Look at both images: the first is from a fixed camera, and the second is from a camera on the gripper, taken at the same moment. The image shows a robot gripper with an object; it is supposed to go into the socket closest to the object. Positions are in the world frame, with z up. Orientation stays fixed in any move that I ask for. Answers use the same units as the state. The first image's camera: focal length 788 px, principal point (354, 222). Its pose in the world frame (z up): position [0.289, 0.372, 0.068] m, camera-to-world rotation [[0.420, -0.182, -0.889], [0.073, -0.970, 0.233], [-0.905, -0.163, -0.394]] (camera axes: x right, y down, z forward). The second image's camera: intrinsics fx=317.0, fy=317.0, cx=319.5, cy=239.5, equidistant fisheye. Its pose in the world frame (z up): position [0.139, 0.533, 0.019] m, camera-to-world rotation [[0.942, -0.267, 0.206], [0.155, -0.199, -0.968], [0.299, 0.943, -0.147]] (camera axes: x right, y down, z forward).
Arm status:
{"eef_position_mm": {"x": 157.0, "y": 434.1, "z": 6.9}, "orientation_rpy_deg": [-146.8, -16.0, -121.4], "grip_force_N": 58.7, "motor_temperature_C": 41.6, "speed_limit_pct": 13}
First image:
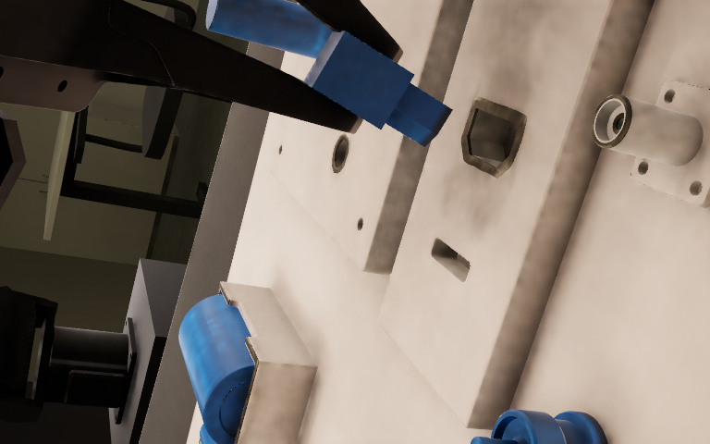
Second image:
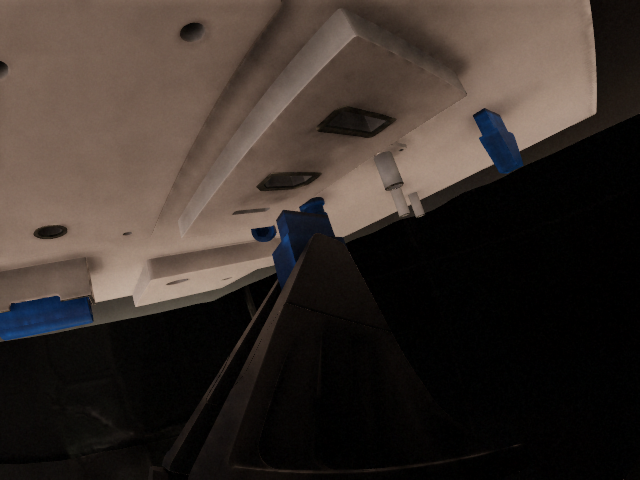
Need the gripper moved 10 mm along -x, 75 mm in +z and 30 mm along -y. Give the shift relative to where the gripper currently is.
{"x": -10.0, "y": -30.0, "z": 75.0}

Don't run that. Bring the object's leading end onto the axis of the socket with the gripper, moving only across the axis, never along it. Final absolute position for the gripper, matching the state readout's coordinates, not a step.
{"x": 156.7, "y": 434.4, "z": 6.9}

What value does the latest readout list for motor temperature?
41.6 C
